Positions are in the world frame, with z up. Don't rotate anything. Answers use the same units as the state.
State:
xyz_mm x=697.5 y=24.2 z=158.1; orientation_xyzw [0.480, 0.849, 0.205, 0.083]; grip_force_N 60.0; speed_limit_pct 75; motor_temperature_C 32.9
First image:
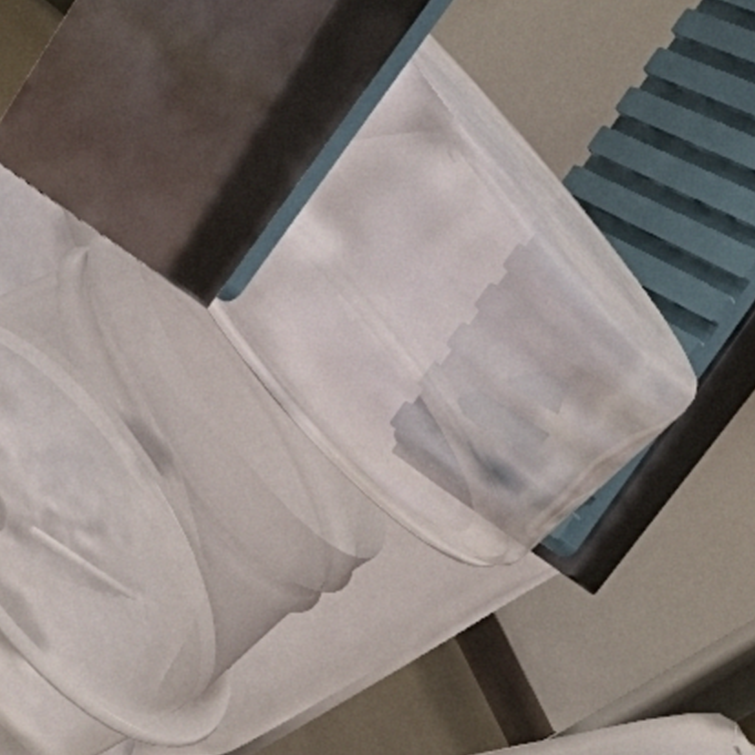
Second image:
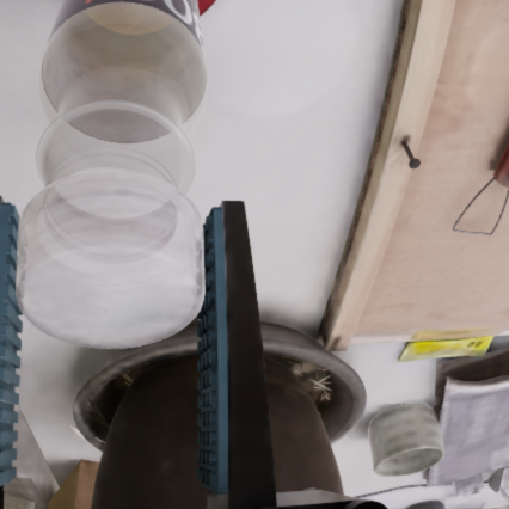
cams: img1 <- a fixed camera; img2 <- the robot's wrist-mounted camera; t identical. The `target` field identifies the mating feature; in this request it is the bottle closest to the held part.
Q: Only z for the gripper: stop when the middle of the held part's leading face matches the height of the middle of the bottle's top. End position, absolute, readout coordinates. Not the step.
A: x=697.5 y=24.2 z=149.3
